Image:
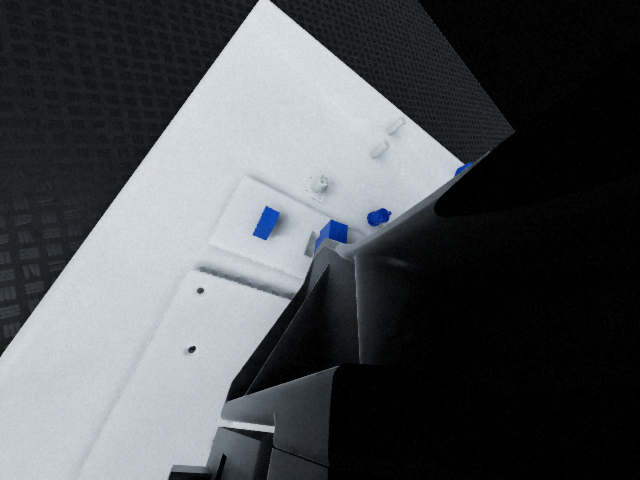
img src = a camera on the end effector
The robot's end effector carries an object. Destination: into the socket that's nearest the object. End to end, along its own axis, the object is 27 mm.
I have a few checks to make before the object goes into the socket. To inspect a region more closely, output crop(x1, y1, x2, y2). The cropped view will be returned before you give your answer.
crop(270, 200, 370, 300)
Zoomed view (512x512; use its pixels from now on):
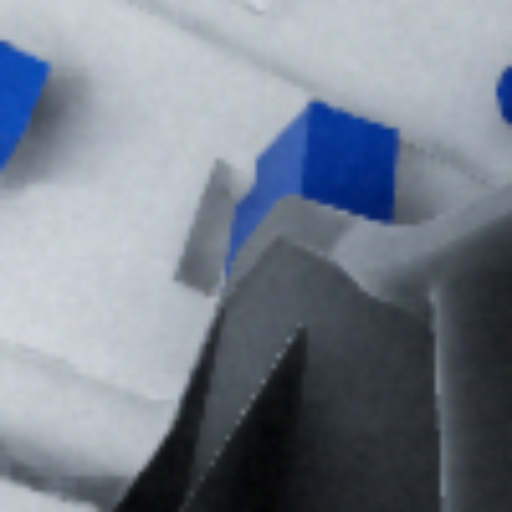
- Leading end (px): (255, 268)
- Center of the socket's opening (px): (227, 231)
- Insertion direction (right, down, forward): [-0.41, 0.15, 0.90]
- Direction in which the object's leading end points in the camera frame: [-0.39, 0.37, 0.84]
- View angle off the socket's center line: 24°
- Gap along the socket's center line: 4.9 mm
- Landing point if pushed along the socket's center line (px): (241, 271)
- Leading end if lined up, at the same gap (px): (241, 226)

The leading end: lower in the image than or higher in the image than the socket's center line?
Lower

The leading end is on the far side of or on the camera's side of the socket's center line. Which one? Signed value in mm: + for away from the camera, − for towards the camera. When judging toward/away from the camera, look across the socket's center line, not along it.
0.4

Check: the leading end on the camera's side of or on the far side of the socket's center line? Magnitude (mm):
Far side, 0.4 mm

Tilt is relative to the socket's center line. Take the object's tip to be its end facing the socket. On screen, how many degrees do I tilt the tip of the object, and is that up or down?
13°, up

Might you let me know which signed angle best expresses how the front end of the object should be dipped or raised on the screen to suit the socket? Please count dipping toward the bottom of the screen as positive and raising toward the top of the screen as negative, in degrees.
-13°
